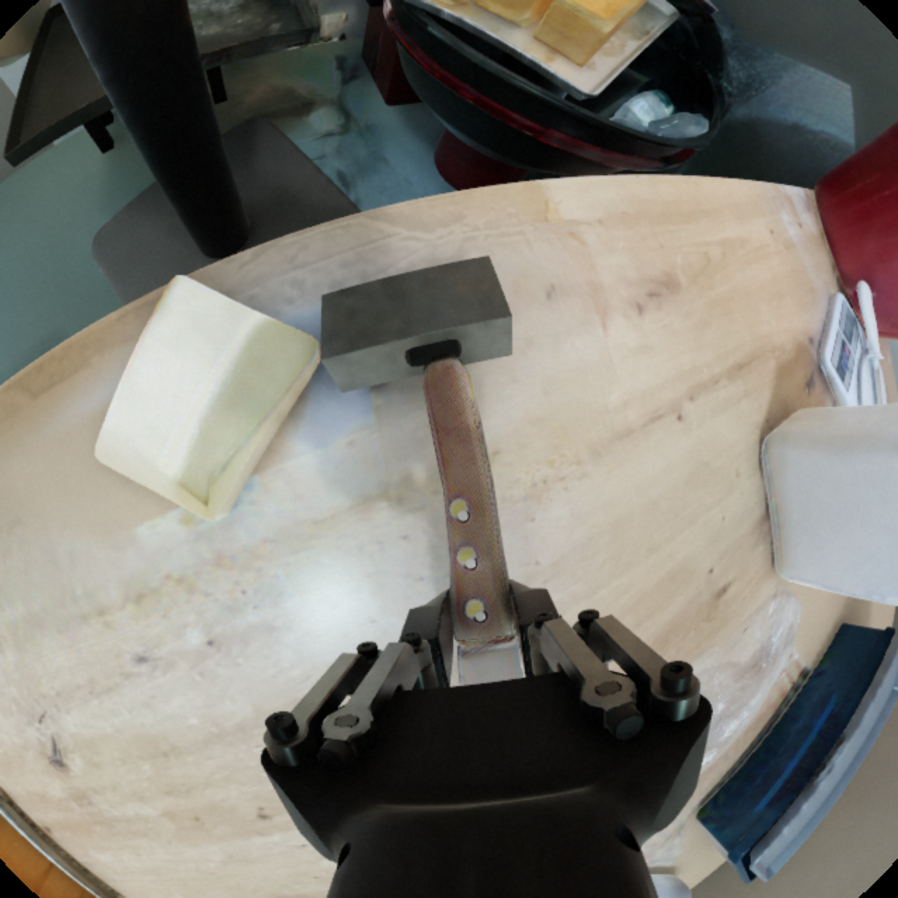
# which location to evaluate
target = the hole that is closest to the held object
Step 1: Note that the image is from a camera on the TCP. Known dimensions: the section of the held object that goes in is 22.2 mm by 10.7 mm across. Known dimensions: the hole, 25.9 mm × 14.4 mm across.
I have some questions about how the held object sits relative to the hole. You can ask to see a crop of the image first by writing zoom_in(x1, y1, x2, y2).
zoom_in(340, 310, 550, 520)
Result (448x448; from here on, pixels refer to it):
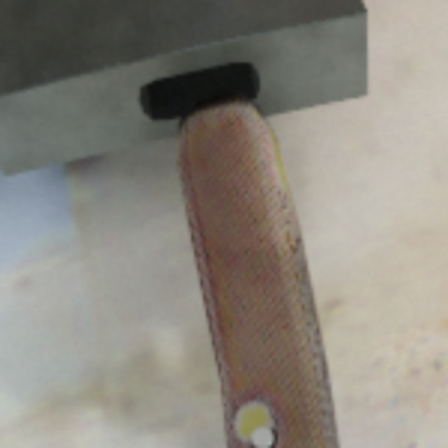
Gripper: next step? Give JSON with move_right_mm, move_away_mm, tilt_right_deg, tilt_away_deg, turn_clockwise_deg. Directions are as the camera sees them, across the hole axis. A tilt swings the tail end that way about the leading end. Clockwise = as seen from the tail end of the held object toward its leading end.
{"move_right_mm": -3.4, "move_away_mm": -2.3, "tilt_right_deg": 1, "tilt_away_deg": -14, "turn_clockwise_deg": 12}
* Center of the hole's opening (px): (199, 92)
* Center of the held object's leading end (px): (218, 102)
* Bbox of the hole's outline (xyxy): [138, 62, 260, 120]
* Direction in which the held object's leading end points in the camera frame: [-0.17, -0.96, 0.21]
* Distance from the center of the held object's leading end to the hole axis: 4.1 mm
